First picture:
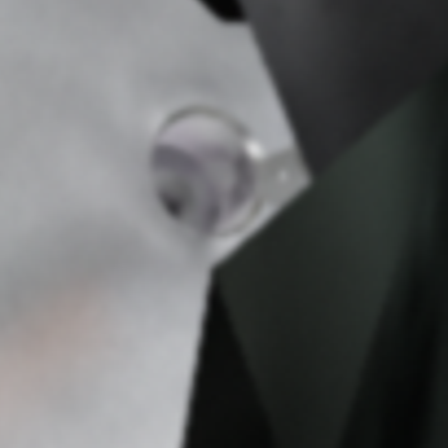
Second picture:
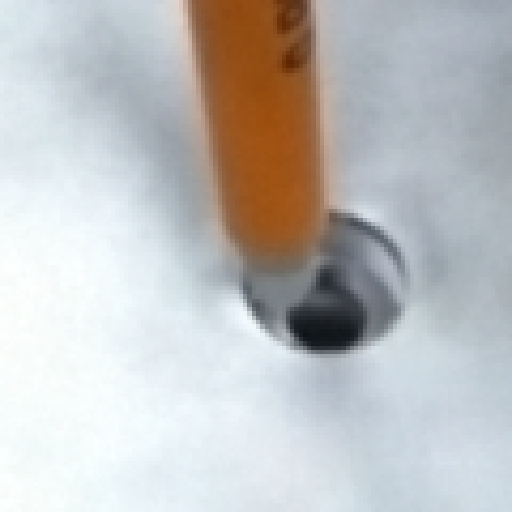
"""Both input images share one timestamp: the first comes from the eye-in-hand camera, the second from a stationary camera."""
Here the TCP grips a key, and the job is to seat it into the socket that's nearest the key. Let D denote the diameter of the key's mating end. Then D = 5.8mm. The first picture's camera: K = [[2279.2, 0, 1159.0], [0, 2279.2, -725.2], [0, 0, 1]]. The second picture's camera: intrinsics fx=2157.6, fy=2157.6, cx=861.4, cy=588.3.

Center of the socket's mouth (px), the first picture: (210, 170)
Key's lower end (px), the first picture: (272, 186)
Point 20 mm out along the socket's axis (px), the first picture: (347, 73)
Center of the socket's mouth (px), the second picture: (326, 282)
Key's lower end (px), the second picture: (282, 286)
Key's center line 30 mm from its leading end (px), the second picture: (258, 69)
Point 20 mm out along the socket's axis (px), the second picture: (325, 156)
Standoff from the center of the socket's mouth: 5 mm
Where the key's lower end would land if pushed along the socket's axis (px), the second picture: (283, 317)
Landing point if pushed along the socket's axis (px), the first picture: (235, 212)
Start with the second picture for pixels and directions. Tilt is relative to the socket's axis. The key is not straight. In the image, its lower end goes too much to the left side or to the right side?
right
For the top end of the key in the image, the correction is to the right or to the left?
right
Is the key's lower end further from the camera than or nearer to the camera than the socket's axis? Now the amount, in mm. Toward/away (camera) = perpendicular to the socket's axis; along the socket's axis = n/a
Nearer, 3 mm
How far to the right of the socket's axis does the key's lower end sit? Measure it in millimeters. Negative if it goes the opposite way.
-3
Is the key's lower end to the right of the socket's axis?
No
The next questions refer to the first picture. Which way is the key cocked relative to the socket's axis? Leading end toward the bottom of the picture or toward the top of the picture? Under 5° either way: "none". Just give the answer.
none
